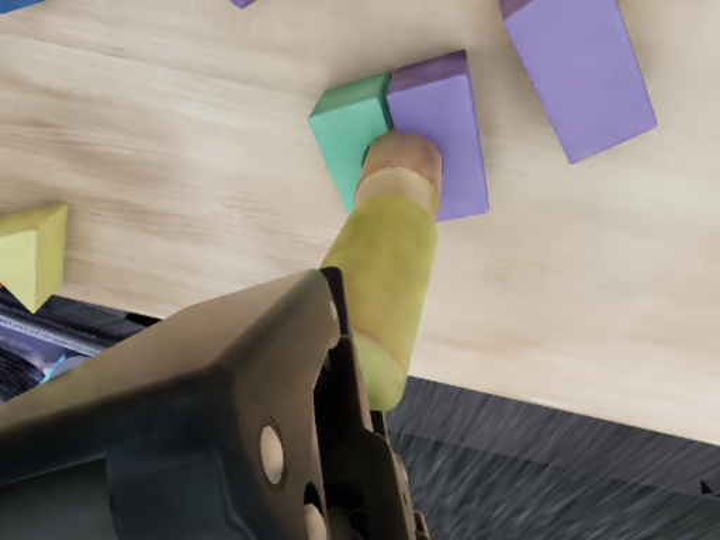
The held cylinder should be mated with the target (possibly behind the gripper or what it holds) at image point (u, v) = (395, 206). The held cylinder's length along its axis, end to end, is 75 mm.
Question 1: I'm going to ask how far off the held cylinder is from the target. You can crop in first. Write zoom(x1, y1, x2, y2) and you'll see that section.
zoom(260, 120, 560, 420)
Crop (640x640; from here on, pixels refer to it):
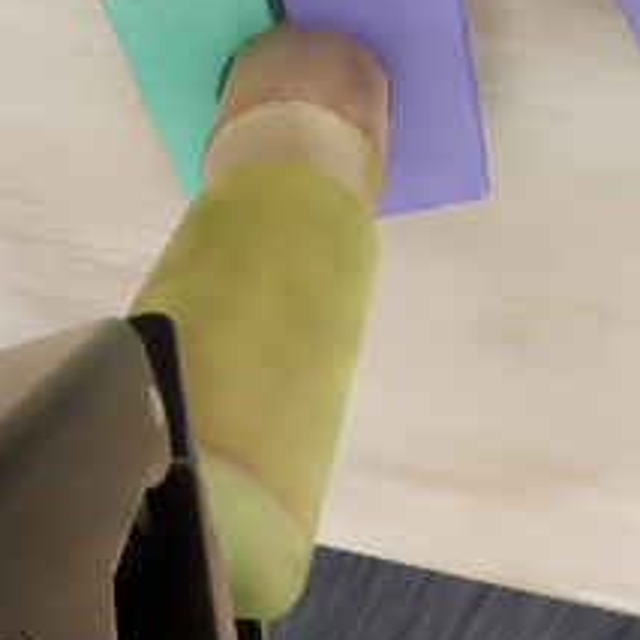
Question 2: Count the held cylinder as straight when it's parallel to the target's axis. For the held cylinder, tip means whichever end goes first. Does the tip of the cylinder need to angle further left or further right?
Further left
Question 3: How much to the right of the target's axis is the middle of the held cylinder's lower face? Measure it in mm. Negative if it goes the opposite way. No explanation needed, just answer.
0.8
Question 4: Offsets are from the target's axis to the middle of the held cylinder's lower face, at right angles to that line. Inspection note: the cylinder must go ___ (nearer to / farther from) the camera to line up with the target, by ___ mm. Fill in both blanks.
Farther from, 2.1 mm
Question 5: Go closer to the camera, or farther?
Farther.
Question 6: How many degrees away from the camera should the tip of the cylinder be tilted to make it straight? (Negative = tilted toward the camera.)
-4°
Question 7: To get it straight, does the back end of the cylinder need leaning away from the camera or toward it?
Away from the camera
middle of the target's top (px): (289, 184)
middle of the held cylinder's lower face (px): (281, 245)
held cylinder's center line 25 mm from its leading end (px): (250, 321)
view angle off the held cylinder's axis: 34 deg
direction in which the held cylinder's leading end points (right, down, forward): [0.27, -0.58, 0.77]
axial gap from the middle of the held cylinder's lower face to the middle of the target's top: 24.7 mm
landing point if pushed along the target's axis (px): (294, 176)
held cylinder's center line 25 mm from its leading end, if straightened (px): (265, 331)
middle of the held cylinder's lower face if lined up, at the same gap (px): (275, 253)
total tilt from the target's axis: 7 deg
